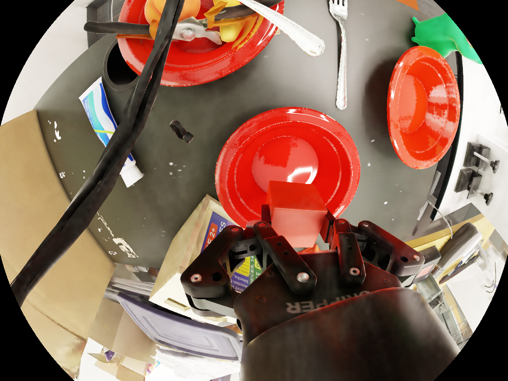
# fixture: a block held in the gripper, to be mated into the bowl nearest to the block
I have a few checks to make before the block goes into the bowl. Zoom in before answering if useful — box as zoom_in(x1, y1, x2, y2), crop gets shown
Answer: zoom_in(160, 50, 410, 300)
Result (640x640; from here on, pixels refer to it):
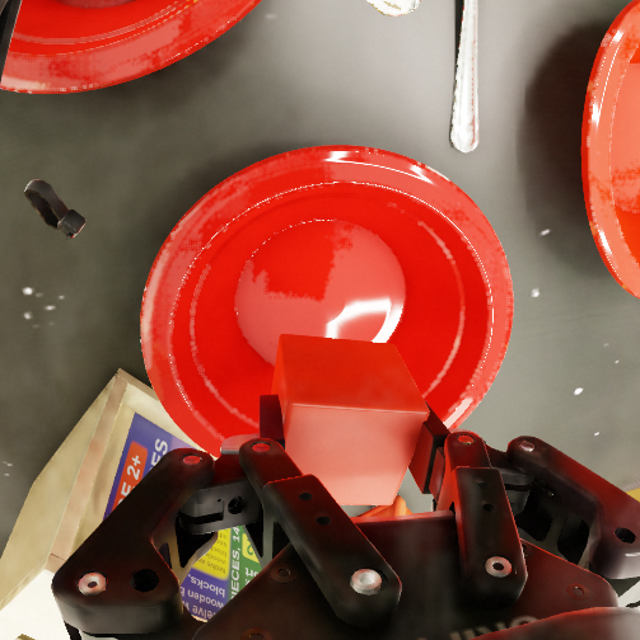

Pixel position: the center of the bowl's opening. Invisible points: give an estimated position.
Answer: (338, 351)

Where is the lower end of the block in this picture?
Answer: (328, 385)

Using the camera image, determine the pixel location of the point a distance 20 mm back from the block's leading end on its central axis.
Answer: (336, 415)

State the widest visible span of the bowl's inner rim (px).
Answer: 322

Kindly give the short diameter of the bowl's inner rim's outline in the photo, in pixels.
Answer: 277

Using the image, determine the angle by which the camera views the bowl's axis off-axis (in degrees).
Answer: 33

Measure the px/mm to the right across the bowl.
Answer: 2.2

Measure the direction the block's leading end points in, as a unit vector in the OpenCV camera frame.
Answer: [0.01, -0.51, 0.86]

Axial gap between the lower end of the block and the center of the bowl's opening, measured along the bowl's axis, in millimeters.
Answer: 20 mm

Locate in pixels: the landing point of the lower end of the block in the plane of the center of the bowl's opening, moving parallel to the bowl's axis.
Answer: (321, 359)

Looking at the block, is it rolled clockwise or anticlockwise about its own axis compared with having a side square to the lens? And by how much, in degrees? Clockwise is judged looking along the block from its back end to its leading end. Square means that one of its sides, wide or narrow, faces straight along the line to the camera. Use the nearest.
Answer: 23° clockwise

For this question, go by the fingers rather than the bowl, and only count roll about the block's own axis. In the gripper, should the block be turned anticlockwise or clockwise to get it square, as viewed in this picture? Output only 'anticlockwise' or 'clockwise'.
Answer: anticlockwise

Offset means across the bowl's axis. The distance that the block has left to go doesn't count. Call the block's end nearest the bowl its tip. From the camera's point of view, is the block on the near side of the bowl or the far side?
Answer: The far side.

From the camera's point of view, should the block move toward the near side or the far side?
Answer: Toward the near side.

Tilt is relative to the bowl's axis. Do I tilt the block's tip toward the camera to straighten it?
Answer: Yes.

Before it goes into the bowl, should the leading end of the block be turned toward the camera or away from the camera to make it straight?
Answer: toward
